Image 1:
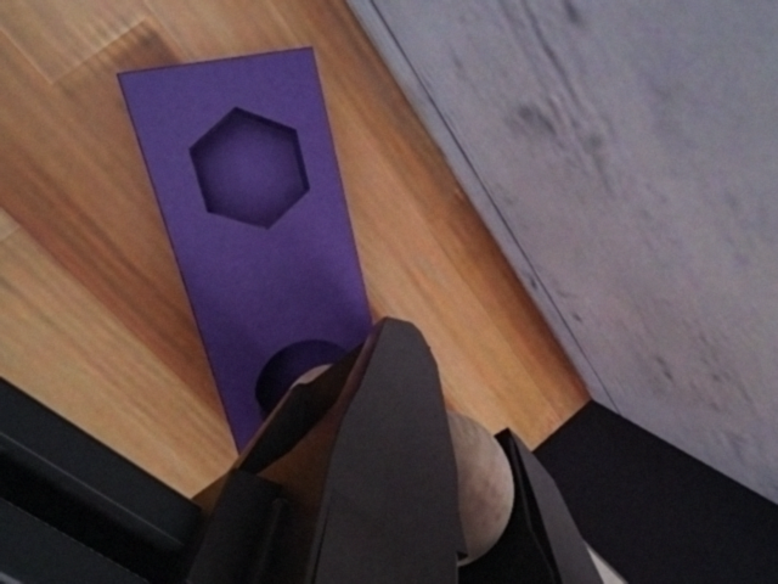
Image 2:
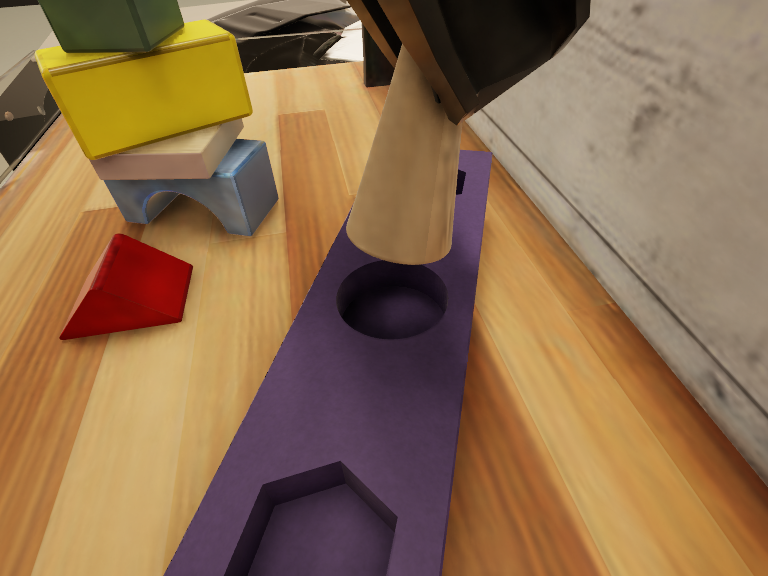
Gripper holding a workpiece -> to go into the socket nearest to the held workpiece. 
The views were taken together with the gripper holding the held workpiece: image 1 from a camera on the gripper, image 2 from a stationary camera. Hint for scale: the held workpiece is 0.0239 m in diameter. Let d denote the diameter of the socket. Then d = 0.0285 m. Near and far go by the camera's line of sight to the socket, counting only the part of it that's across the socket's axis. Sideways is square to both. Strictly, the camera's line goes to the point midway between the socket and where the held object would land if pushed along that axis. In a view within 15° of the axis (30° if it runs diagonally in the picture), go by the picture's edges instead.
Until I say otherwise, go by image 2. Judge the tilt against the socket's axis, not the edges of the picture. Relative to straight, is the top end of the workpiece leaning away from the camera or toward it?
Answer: It leans 9.5 degrees away from the camera.
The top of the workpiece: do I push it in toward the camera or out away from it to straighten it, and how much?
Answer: In toward the camera, 9.5 degrees
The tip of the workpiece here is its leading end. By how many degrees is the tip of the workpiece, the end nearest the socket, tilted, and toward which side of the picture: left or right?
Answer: 11.0° to the left
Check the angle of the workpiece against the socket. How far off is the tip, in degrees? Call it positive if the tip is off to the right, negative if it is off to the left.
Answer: -11.0°
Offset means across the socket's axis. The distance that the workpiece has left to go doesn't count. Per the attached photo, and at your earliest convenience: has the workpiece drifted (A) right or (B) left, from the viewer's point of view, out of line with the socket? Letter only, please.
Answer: A
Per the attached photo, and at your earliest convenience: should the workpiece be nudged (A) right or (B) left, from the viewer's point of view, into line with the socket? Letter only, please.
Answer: B
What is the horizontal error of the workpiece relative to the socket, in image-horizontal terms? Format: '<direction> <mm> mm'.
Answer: right 2 mm
